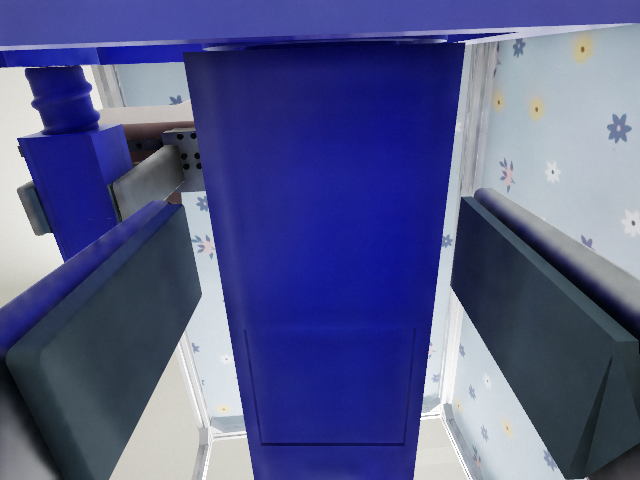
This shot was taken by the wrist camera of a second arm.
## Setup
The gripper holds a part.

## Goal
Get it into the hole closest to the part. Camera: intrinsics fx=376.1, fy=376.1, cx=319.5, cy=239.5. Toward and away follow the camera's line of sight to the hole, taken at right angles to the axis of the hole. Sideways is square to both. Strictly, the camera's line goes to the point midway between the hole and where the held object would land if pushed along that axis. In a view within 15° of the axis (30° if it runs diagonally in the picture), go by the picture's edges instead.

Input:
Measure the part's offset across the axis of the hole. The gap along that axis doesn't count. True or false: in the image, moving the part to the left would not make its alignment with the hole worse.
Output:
False

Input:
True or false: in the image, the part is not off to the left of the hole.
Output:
False

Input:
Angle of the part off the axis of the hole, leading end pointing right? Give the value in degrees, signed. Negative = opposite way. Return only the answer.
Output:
-1

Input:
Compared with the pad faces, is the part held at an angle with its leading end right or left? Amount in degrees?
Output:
0 deg
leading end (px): [53, 67]
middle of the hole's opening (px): [56, 65]
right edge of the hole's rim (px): [90, 64]
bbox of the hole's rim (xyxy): [20, 64, 90, 66]
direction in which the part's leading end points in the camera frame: [-0.04, -0.90, -0.43]
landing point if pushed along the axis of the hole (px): [53, 65]
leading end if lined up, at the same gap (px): [56, 67]
